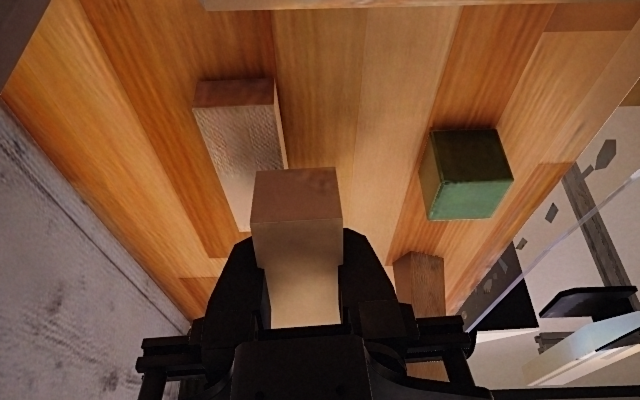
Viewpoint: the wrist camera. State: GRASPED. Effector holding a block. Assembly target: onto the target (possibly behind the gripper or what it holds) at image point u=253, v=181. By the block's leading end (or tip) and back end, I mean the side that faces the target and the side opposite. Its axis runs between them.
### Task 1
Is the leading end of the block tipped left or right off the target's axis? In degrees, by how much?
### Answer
right, 0.6°
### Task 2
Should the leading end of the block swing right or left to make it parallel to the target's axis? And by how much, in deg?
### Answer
left, 0.6°
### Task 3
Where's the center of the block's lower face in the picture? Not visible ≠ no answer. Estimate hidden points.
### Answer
[301, 229]
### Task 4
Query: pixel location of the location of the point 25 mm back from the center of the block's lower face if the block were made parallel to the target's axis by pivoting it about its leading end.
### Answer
[301, 287]
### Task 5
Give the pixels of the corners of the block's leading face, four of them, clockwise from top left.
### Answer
[255, 169], [335, 165], [337, 277], [273, 281]
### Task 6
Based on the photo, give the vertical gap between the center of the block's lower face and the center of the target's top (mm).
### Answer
24.6 mm
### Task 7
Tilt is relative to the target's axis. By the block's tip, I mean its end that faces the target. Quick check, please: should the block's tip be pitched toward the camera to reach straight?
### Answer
Yes
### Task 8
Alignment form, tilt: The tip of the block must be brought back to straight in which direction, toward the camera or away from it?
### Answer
The tip must be brought back 18.7° toward the camera.
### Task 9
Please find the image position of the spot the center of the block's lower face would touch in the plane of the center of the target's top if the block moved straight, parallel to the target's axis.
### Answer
[300, 181]
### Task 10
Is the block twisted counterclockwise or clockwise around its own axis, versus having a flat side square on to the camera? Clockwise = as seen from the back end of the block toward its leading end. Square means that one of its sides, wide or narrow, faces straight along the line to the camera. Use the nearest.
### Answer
counterclockwise
